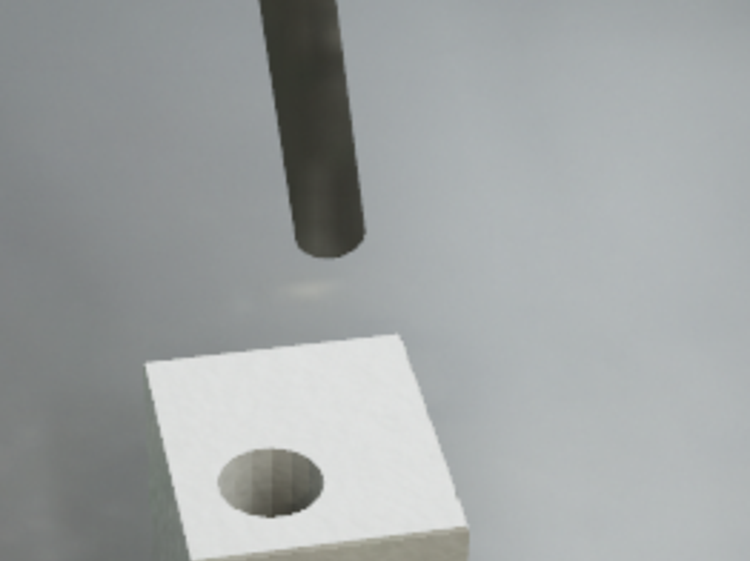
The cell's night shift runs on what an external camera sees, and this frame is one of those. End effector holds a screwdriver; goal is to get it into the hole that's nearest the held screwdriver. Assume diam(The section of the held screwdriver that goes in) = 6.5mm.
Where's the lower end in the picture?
(331, 240)
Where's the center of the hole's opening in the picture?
(270, 482)
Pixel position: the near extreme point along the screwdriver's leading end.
(331, 263)
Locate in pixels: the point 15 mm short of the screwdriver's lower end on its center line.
(312, 108)
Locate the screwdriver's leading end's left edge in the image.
(295, 243)
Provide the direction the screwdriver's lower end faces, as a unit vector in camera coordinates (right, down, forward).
[0.11, 0.67, 0.73]
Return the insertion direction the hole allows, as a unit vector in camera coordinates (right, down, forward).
[-0.01, 0.72, 0.69]
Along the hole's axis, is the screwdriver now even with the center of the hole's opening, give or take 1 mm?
no
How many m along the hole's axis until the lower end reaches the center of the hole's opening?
0.027 m
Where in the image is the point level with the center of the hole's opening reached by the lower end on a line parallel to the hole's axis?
(328, 460)
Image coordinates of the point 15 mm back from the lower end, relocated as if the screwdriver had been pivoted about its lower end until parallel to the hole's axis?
(333, 100)
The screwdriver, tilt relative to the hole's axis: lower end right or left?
right
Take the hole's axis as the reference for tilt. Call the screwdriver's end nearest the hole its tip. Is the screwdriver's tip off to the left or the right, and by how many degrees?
The right, 7°
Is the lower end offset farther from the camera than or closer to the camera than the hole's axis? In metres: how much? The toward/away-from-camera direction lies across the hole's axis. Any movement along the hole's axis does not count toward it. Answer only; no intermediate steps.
0.003 m farther
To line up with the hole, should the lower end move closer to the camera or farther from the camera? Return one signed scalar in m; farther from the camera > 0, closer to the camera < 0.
-0.003
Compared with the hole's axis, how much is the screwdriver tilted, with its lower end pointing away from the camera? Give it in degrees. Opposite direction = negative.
4
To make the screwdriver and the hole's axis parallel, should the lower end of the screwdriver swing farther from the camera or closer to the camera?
closer
